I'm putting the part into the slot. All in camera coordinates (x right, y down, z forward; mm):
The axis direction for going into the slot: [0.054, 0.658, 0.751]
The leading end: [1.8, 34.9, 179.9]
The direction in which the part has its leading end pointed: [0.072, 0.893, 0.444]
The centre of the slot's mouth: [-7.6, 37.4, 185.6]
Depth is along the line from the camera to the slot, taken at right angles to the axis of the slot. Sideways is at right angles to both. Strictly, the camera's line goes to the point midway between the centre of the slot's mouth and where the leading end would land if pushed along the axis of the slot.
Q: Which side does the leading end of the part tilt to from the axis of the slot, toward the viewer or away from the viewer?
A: Toward

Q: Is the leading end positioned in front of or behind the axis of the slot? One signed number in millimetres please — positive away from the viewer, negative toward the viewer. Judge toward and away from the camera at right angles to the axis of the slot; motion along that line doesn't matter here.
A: -3.0

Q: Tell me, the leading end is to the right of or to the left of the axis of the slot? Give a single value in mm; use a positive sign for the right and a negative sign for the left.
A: 9.4
